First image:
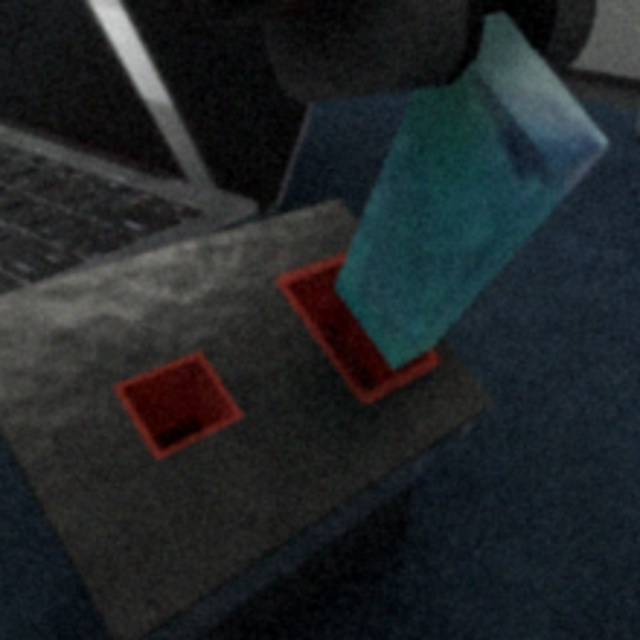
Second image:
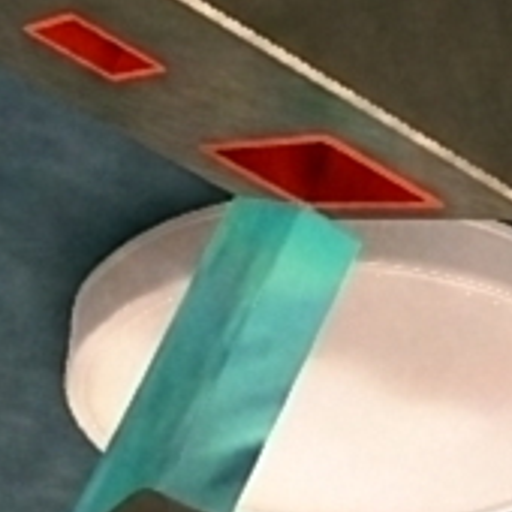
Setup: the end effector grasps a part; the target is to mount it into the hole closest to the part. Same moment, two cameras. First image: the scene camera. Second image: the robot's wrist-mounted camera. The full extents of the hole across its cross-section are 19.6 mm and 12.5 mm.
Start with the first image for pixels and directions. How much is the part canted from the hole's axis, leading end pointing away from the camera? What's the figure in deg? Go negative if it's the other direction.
+6
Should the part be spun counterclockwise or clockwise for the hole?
Clockwise
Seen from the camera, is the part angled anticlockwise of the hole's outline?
Yes
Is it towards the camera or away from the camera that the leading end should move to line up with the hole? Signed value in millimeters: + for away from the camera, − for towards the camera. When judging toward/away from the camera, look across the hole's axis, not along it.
0
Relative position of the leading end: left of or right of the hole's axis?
Right
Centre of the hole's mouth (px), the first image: [360, 321]
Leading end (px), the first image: [383, 317]
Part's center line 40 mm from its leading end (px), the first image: [517, 103]
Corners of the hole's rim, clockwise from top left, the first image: [285, 284], [357, 257], [431, 356], [363, 394]
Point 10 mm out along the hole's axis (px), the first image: [378, 281]
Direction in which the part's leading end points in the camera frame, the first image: [-0.39, 0.38, 0.84]
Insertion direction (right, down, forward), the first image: [-0.38, 0.49, 0.79]
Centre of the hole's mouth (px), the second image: [314, 174]
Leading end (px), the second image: [296, 216]
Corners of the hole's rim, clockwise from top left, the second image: [211, 150], [324, 141], [428, 201], [306, 203]
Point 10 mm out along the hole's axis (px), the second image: [279, 272]
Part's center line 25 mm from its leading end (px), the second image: [177, 458]
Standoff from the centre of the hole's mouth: 4 mm
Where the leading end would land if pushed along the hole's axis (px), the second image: [309, 180]
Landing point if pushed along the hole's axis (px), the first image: [376, 331]
